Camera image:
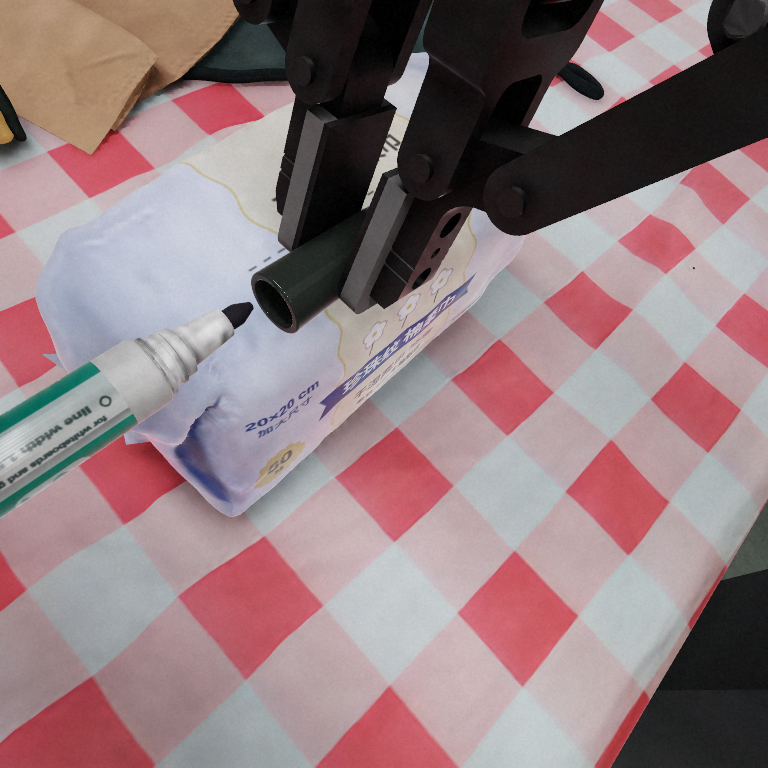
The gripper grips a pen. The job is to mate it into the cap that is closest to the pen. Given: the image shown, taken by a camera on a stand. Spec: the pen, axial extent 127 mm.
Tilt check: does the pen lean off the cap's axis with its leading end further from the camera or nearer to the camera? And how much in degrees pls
0 degrees
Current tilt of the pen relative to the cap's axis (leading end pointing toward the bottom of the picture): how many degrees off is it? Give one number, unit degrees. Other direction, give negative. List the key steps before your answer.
Leading end at (251, 305)
50 mm back along its center line: (46, 437)
If it were straight, that would be at (49, 441)
The difference has a component of 5.4 px toward the top of the picture
At about 5.37 px/mm, that's 5.4 / 5.37 = 1.0 mm
Its back end leans asin(1.0 / 50) = 1° that way, so its leading end points toward the bottom of the picture
Answer: 1
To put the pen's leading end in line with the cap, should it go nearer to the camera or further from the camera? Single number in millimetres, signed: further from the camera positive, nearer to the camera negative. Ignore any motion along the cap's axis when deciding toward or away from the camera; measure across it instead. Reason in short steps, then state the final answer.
Leading end at (251, 305), cap at (273, 304)
Gap along the axis ≈ 3.9 mm
Pushed straight in, it lands at (264, 296)
Its miss has a component of 2.4 px further from the camera
Scale that way ≈ 1.66 px/mm
Offset = 2.4 / 1.66 = 1.4 mm
Answer: -1.4
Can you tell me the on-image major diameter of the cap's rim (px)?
56
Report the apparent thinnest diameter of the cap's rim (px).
21
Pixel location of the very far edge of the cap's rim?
(265, 310)
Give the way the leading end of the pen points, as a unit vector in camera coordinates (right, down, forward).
[0.69, -0.57, 0.44]
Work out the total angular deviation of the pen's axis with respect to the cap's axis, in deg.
1
